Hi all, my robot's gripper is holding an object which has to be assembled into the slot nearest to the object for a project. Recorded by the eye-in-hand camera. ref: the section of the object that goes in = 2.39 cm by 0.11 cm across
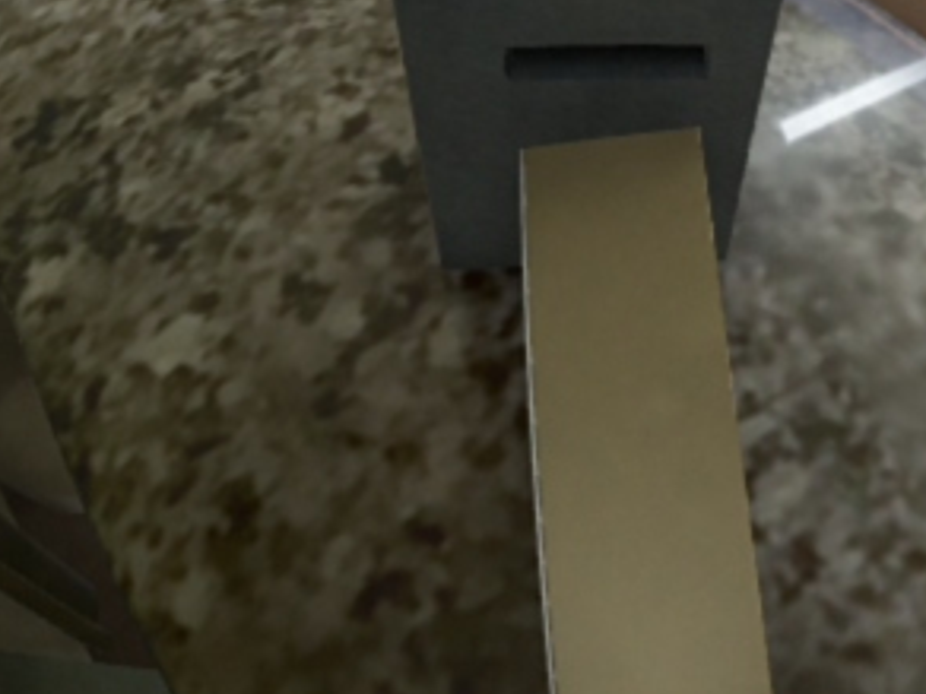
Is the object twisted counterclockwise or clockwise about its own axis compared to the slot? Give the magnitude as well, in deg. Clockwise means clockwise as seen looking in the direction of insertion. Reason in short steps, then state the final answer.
Across its leading end, its midline runs from [522, 150] to [697, 129]
Matched to the slot, that would run from [520, 143] to [696, 136]
So it's rolled about 8° counterclockwise
So: 8° counterclockwise
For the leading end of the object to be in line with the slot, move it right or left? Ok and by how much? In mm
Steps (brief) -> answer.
Leading end at [609, 138], slot at [607, 62]
Gap along the axis ≈ 15.1 mm
Pushed straight in, it lands at [605, 64]
Its miss has a component of 1.3 px left
Scale that way ≈ 7.09 px/mm
Offset = 1.3 / 7.09 = 0.2 mm
So: 0.2 mm right
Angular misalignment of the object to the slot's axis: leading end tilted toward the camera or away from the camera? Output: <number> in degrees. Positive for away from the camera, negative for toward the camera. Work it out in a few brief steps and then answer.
Leading end at [609, 138]
50 mm back along its center line: [640, 505]
If it were straight, that would be at [629, 487]
The difference has a component of 21.3 px away from the camera
At about 3.54 px/mm, that's 21.3 / 3.54 = 6.0 mm
Its back end leans asin(6.0 / 50) = 7° that way, so its leading end points toward the camera
So: -7
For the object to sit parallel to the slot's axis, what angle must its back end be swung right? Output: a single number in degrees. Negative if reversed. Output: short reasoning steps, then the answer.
Leading end at [609, 138]
50 mm back along its center line: [640, 505]
If it were straight, that would be at [629, 487]
The difference has a component of 9.3 px right
At about 9.2 px/mm, that's 9.3 / 9.2 = 1.0 mm
Its back end leans asin(1.0 / 50) = 1° that way, so its leading end points left
So: -1
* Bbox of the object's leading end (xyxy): [522, 127, 697, 152]
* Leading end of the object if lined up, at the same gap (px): [610, 136]
